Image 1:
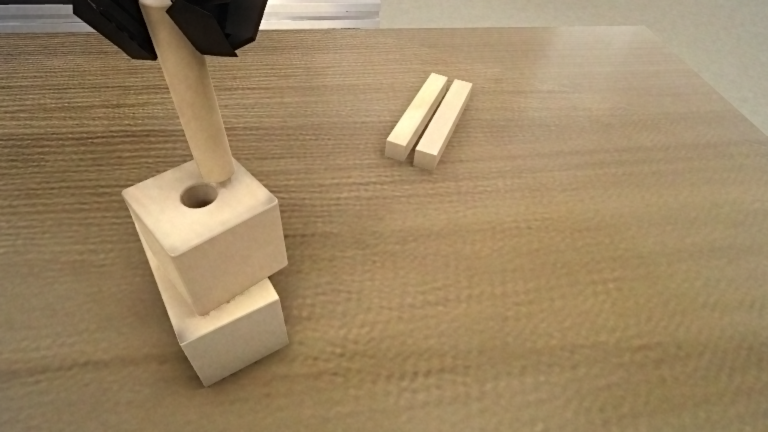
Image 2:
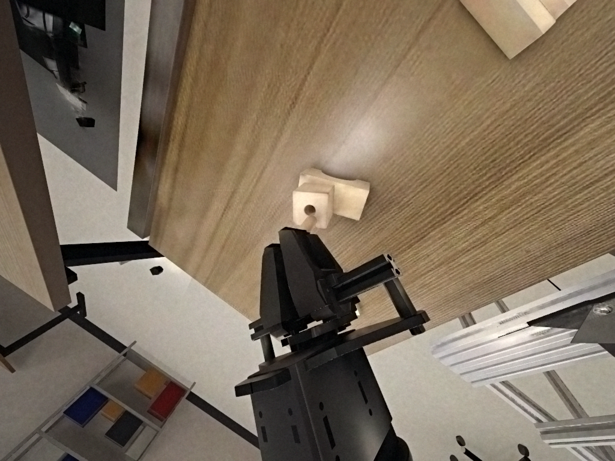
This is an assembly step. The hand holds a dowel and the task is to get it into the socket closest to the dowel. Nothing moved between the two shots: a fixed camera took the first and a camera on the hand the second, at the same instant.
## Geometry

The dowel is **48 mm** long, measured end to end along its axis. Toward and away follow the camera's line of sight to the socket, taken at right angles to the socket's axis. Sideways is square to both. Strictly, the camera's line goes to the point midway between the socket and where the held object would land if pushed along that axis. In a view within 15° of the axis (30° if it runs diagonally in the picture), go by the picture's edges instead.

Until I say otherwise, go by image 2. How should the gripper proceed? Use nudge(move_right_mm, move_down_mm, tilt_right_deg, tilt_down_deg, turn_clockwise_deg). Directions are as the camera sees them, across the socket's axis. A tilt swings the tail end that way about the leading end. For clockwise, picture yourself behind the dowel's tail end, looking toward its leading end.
nudge(-2.3, -7.4, 0, 1, 0)
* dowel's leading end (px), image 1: (217, 171)
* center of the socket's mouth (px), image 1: (198, 194)
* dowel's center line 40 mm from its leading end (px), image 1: (174, 31)
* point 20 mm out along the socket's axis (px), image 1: (177, 134)
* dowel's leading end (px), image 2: (311, 220)
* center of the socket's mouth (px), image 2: (309, 210)
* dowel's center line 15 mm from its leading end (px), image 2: (306, 228)
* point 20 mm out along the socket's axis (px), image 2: (302, 220)
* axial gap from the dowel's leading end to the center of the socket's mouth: 2.2 mm
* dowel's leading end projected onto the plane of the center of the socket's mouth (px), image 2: (312, 219)
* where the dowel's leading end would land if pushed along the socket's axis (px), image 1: (219, 177)
